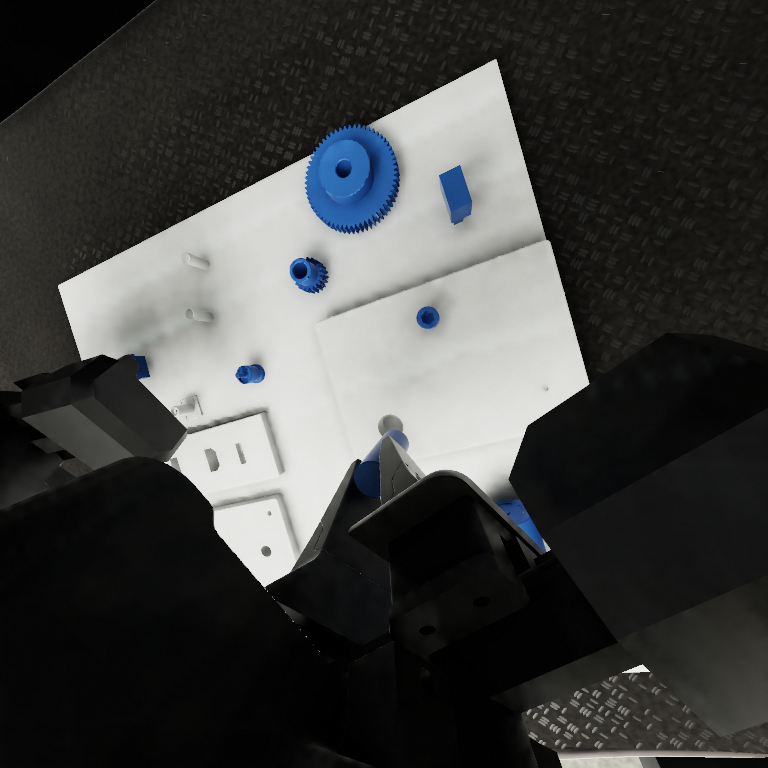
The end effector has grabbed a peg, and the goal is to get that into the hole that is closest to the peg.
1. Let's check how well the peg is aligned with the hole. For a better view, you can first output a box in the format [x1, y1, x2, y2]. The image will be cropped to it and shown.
[360, 400, 470, 510]
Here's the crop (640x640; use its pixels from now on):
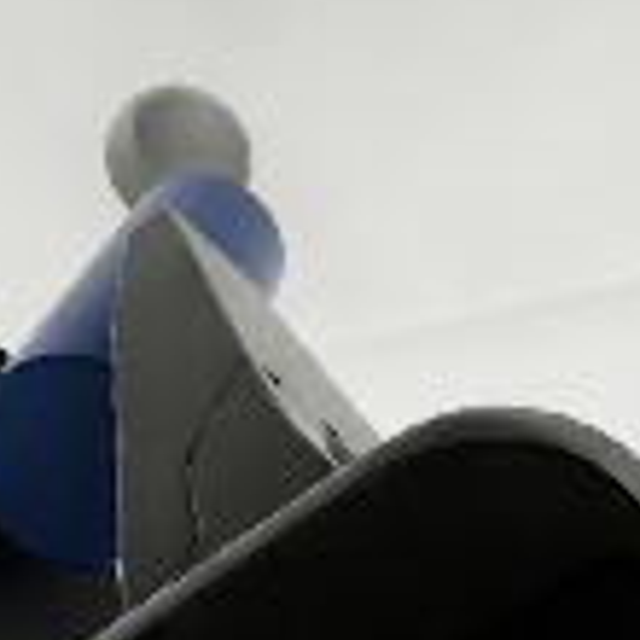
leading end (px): (204, 252)
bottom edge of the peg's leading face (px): (204, 331)
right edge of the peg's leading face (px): (286, 257)
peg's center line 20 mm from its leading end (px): (159, 323)
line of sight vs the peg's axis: 21°
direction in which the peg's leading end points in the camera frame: [0.23, -0.12, 0.97]
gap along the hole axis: 2.77 cm
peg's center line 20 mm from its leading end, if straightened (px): (158, 317)
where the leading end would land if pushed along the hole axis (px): (253, 183)
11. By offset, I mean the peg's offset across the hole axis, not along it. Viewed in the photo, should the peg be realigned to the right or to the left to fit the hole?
Left
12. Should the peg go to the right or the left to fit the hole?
It should go to the left.
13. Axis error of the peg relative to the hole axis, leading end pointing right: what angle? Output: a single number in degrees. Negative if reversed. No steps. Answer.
0
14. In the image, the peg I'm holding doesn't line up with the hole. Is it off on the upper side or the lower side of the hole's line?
lower
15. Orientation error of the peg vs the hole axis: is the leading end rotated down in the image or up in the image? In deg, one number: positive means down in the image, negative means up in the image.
-2
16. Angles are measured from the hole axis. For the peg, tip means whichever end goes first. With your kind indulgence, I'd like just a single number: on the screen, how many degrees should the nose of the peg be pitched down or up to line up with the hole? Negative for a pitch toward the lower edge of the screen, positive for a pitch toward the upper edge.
-2°
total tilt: 2°
